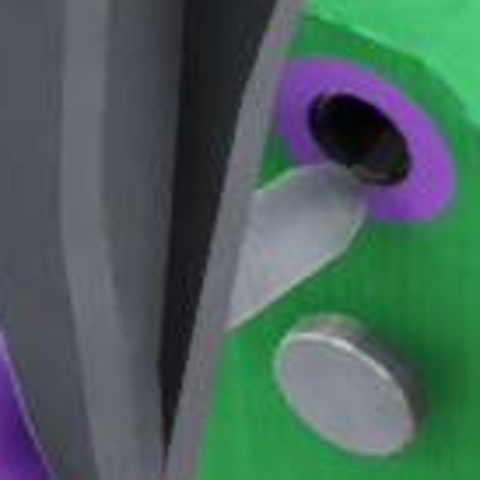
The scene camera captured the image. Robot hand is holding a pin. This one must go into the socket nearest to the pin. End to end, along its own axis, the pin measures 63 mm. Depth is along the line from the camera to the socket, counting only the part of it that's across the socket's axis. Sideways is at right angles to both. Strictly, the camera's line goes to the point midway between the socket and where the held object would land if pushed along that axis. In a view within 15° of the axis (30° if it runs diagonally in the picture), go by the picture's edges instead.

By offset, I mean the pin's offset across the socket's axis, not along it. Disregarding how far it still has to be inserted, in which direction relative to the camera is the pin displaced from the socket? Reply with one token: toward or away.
away

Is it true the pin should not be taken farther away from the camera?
Yes

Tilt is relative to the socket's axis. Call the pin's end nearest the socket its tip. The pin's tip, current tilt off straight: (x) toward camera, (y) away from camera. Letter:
y

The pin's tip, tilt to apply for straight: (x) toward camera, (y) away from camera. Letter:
x

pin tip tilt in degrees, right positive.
12
